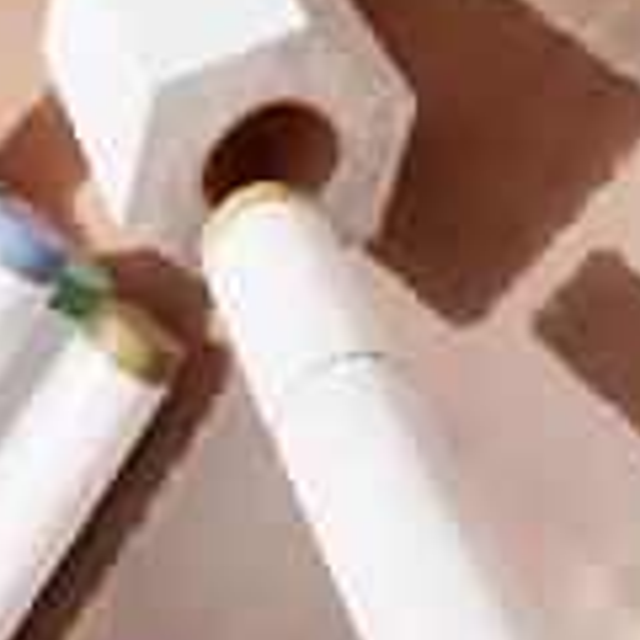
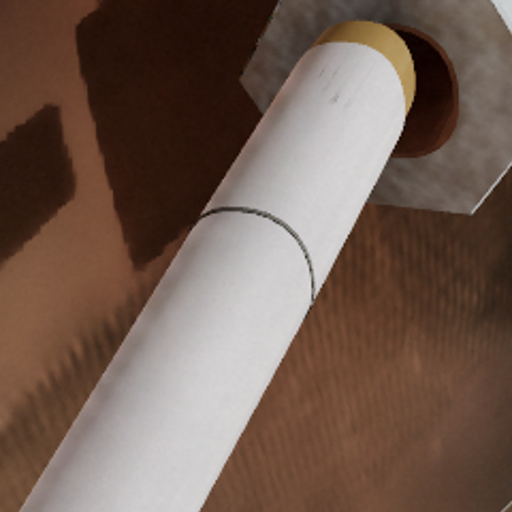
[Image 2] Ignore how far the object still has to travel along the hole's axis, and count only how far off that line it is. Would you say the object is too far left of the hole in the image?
Yes
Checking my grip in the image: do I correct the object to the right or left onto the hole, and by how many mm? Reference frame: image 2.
Right, 3.9 mm
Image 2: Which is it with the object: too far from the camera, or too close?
Too close to the camera, 5.2 mm.
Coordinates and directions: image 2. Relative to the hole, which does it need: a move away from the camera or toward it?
away
